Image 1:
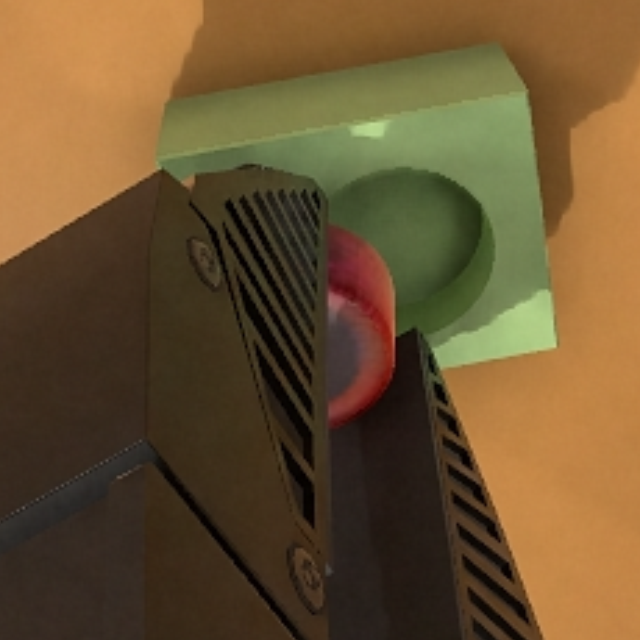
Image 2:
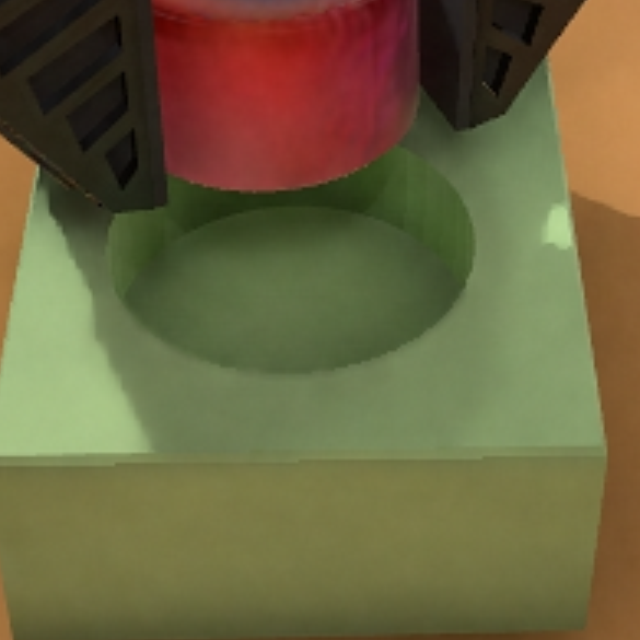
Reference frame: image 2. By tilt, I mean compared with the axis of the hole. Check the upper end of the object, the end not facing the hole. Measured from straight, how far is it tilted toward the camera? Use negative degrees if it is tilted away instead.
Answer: -6°

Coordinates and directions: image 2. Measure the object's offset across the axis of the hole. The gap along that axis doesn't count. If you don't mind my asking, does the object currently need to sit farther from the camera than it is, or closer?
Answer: closer

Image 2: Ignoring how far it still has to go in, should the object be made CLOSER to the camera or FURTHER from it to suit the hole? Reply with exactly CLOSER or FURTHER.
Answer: CLOSER

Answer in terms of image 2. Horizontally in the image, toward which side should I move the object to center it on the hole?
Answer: The right.
